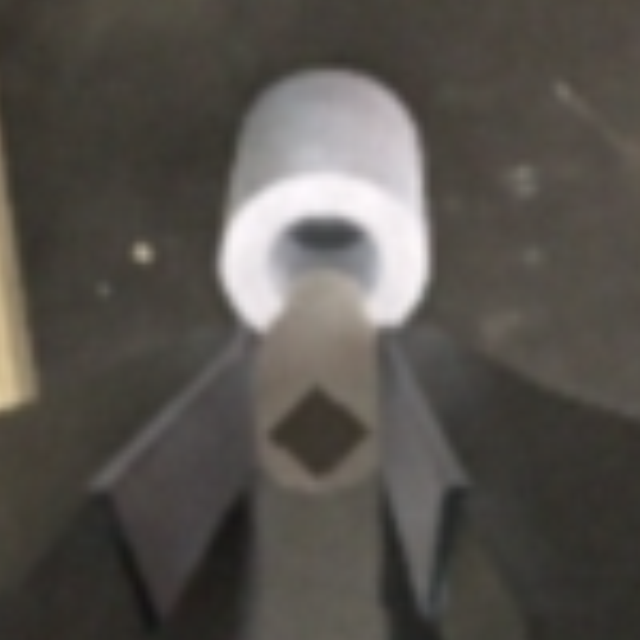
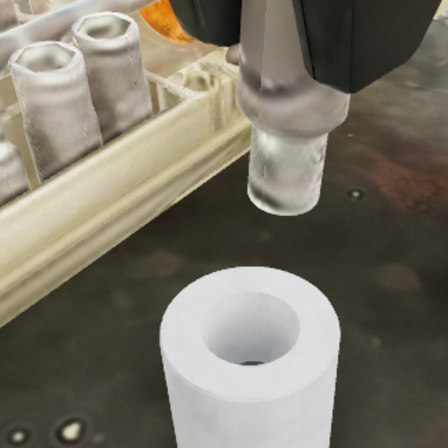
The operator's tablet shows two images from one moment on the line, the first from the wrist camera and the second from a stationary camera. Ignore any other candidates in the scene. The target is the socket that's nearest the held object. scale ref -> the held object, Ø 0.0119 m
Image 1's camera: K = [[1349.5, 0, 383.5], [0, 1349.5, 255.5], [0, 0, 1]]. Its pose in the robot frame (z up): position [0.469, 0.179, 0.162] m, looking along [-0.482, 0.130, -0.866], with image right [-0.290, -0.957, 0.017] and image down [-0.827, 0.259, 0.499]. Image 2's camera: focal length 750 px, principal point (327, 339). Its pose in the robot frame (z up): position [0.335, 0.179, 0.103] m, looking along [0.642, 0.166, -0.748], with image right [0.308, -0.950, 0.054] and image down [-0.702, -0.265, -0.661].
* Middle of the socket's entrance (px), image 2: (250, 327)
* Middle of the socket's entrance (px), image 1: (323, 266)
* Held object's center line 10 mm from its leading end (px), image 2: (291, 118)
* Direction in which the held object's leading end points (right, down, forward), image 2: [-0.13, 0.73, 0.67]
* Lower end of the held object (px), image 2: (282, 196)
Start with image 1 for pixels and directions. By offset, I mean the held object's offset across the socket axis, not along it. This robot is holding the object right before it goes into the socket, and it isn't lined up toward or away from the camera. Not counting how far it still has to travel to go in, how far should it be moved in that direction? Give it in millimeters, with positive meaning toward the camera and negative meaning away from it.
-6.0 mm
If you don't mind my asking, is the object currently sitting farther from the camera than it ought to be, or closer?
closer
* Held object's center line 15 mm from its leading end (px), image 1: (321, 376)
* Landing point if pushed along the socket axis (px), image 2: (281, 303)
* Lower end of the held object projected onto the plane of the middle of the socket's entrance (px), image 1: (328, 219)
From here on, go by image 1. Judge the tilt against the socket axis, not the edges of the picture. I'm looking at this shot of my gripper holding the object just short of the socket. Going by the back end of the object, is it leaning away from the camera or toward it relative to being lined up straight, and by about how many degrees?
Toward the camera, 7°
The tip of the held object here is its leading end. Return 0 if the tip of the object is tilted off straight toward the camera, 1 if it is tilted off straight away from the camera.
1
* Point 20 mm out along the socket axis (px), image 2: (246, 207)
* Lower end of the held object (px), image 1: (324, 306)
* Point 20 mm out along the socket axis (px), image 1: (319, 366)
